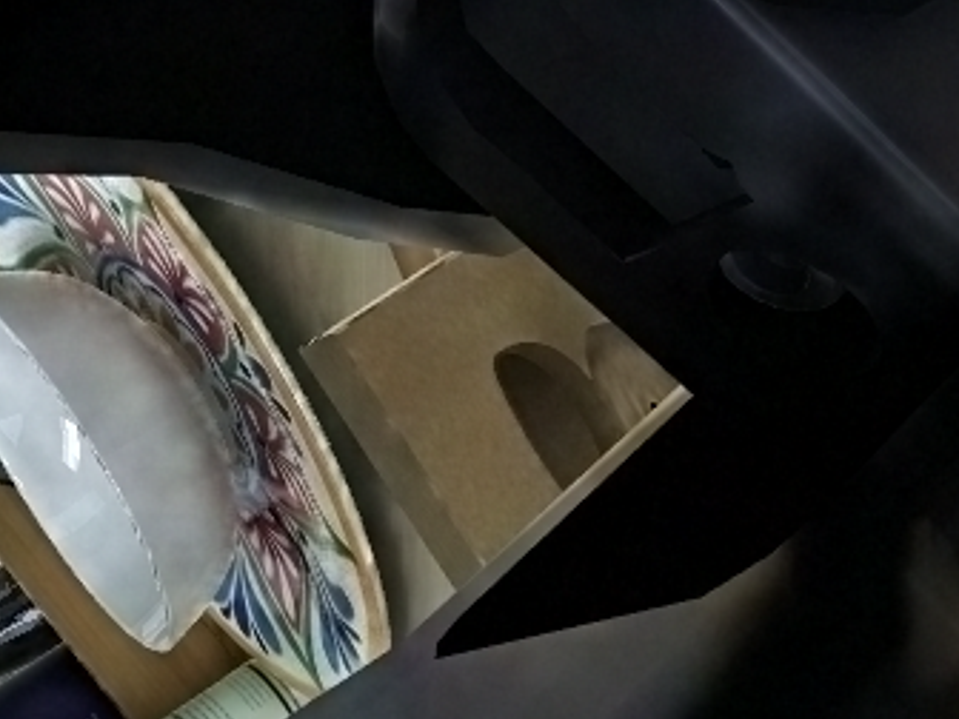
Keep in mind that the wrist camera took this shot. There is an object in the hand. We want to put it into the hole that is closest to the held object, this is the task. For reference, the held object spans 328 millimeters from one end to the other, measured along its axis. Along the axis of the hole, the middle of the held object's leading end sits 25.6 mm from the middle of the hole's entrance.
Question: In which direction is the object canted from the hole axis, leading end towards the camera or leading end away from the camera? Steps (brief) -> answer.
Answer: Leading end at (643, 403)
10 mm back along its center line: (664, 401)
If it were straight, that would be at (678, 394)
The difference has a component of 14.7 px towards the camera
At about 6.52 px/mm, that's 14.7 / 6.52 = 2.3 mm
Its rear end leans asin(2.3 / 10) = 13° that way, so its leading end points away from the camera
Answer: away
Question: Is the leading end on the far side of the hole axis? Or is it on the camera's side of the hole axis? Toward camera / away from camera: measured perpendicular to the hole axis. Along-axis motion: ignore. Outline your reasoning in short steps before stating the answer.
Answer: Leading end at (643, 403), hole at (572, 428)
Gap along the axis ≈ 25.6 mm
Pushed straight in, it lands at (562, 425)
Its miss has a component of 8.9 px towards the camera
Scale that way ≈ 5.97 px/mm
Offset = 8.9 / 5.97 = 1.5 mm
Answer: camera's side
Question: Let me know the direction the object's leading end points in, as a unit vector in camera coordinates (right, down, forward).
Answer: [-0.31, 0.08, 0.95]
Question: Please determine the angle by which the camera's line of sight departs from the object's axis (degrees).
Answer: 16
